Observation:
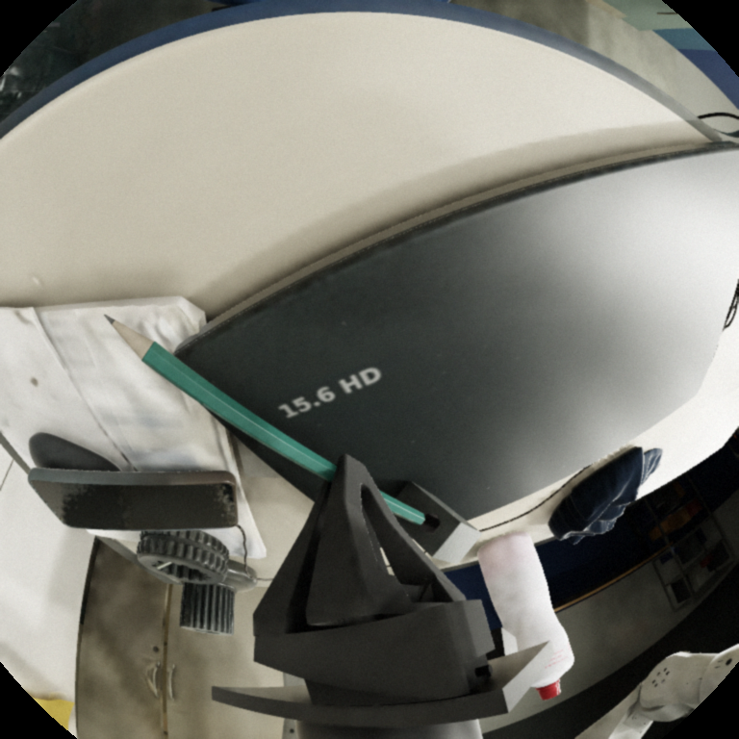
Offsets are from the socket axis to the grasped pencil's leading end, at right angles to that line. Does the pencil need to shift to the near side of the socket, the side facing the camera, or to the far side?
near

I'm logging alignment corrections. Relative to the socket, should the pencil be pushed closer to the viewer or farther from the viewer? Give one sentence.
It should be pushed closer to the viewer.
